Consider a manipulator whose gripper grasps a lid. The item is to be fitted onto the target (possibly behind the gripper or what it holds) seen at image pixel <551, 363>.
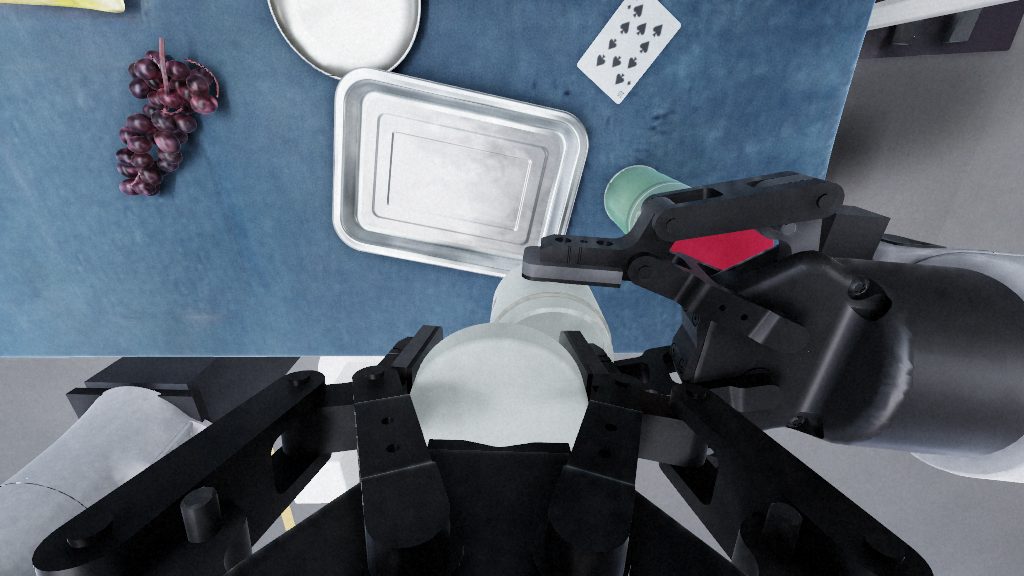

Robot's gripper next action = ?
Move the lid 18.0 mm right and 2.1 mm to the far side. Then push it straight on.
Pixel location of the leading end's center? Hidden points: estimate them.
(499, 396)
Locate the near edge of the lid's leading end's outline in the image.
(492, 321)
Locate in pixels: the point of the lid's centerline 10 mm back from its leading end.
(498, 418)
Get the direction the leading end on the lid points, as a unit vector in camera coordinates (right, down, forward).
[-0.01, -0.39, 0.92]
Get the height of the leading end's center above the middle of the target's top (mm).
19.7
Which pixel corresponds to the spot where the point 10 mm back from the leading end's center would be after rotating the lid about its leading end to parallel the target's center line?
(498, 419)
